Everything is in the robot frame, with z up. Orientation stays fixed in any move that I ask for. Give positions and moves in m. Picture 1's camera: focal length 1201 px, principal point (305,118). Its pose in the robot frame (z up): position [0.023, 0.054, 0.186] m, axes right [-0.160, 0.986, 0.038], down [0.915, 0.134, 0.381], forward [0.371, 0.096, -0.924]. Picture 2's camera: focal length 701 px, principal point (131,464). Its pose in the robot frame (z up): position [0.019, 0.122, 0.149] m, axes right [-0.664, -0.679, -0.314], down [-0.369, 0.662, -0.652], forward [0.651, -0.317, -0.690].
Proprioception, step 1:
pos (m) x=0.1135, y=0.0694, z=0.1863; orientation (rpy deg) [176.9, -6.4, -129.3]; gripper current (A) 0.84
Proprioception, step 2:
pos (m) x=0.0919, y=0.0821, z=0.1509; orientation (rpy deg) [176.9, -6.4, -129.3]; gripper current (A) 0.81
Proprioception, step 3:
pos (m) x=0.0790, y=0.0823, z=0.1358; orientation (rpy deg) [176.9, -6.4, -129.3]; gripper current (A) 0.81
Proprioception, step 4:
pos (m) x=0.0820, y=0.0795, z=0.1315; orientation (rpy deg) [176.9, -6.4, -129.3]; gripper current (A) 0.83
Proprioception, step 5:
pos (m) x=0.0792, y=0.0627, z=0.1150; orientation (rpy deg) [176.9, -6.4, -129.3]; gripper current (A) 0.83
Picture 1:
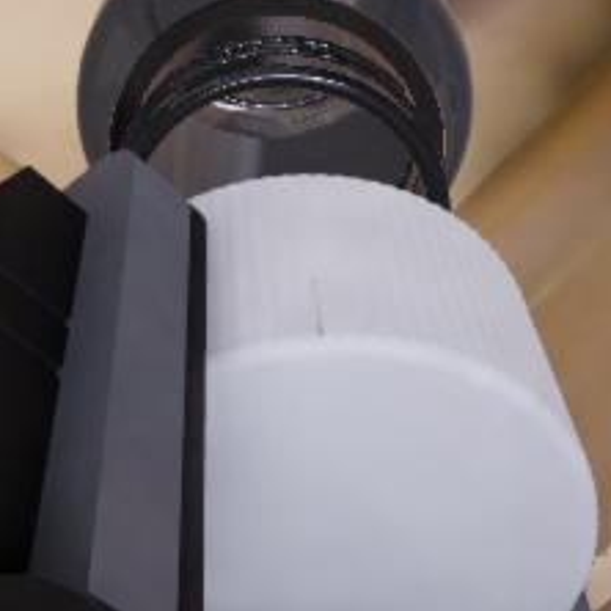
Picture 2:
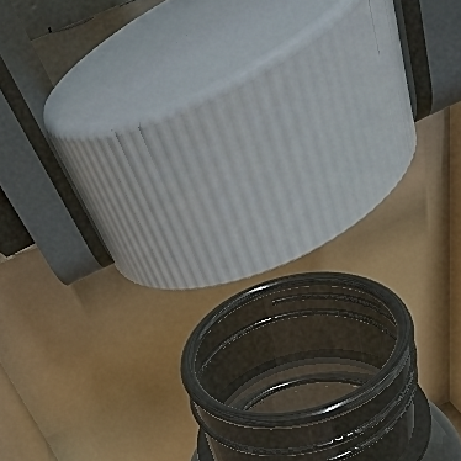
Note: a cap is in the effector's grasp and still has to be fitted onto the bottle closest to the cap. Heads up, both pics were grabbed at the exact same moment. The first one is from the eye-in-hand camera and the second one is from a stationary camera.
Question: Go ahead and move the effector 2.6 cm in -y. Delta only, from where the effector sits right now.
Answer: x=0.0000, y=-0.0260, z=0.0000
